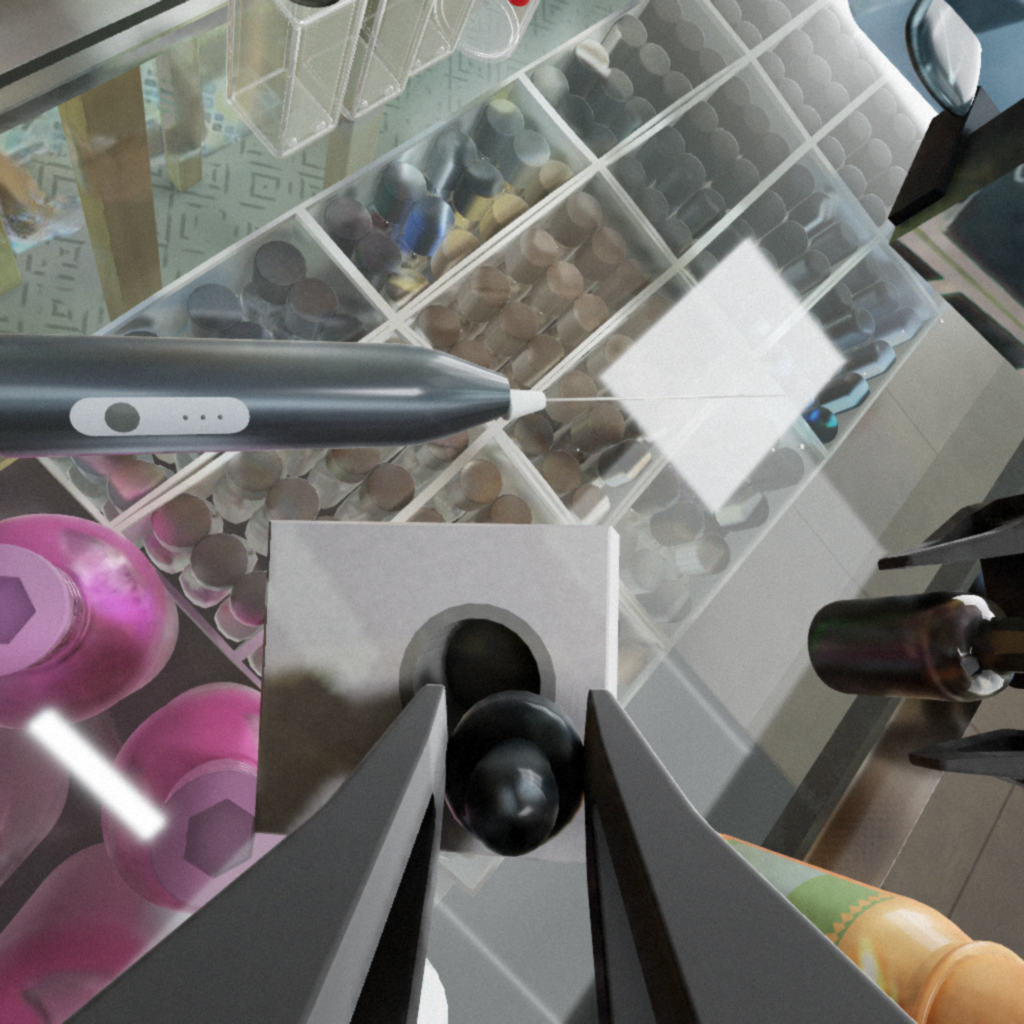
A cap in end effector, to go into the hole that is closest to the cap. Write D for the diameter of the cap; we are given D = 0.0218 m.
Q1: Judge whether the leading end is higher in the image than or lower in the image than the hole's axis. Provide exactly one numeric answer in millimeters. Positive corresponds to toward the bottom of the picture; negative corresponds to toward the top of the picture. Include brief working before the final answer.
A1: Leading end at (515, 757), hole at (475, 684)
Gap along the axis ≈ 4.7 mm
Pushed straight in, it lands at (520, 750)
Its miss has a component of 64.9 px toward the bottom of the picture
Scale that way ≈ 5.93 px/mm
Offset = 64.9 / 5.93 = 10.9 mm
So: 10.9
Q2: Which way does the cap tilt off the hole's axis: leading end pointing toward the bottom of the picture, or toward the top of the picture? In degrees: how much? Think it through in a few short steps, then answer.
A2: Leading end at (515, 757)
30 mm back along its center line: (511, 806)
If it were straight, that would be at (474, 820)
The difference has a component of 14.5 px toward the top of the picture
At about 8.3 px/mm, that's 14.5 / 8.3 = 1.7 mm
Its rear end leans asin(1.7 / 30) = 3° that way, so its leading end points toward the bottom of the picture
So: 3° down
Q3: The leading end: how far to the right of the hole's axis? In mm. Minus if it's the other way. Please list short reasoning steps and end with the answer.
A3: Leading end at (515, 757), hole at (475, 684)
Gap along the axis ≈ 4.7 mm
Pushed straight in, it lands at (520, 750)
Its miss has a component of 44.9 px to the right
Scale that way ≈ 5.72 px/mm
Offset = 44.9 / 5.72 = 7.8 mm
So: 7.8
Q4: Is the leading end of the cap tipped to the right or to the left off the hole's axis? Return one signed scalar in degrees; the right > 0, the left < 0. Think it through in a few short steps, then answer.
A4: Leading end at (515, 757)
30 mm back along its center line: (511, 806)
If it were straight, that would be at (474, 820)
The difference has a component of 36.7 px to the right
At about 7.93 px/mm, that's 36.7 / 7.93 = 4.6 mm
Its rear end leans asin(4.6 / 30) = 9° that way, so its leading end points to the left
So: -9
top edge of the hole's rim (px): (476, 618)
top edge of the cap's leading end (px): (515, 689)
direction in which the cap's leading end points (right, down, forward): [0.02, 0.13, 0.99]
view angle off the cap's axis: 11°
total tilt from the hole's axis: 9°
